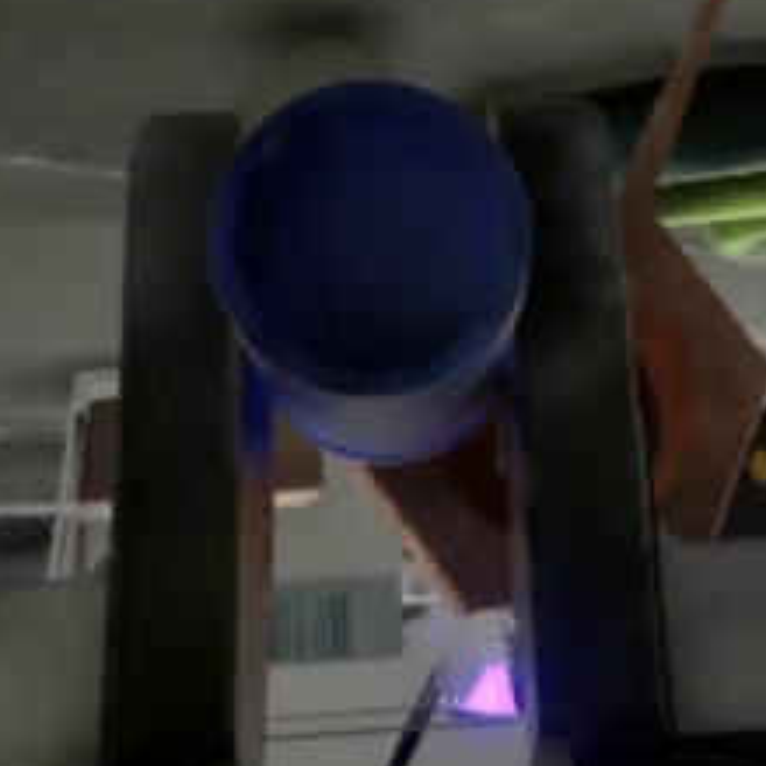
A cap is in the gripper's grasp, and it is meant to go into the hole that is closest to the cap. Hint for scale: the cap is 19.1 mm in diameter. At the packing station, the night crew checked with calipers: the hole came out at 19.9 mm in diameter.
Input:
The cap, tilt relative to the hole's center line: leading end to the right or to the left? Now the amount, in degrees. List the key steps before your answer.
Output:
Leading end at (385, 326)
30 mm back along its center line: (375, 248)
If it were straight, that would be at (385, 253)
The difference has a component of 9.8 px to the left
At about 17.77 px/mm, that's 9.8 / 17.77 = 0.6 mm
Its rear end leans asin(0.6 / 30) = 1° that way, so its leading end points to the right
Answer: 1° right
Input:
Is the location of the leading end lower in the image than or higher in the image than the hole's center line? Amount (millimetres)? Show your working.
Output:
Leading end at (385, 326), hole at (557, 397)
Gap along the axis ≈ 2.9 mm
Pushed straight in, it lands at (385, 331)
Its miss has a component of 64.8 px toward the top of the picture
Scale that way ≈ 14.16 px/mm
Offset = 64.8 / 14.16 = 4.6 mm
Answer: 4.6 mm higher
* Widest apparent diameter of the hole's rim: 285 px
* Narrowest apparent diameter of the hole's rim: 277 px
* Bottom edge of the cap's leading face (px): (383, 465)
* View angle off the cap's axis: 8°
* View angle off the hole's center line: 7°
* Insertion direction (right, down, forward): [-0.06, 0.30, 0.95]
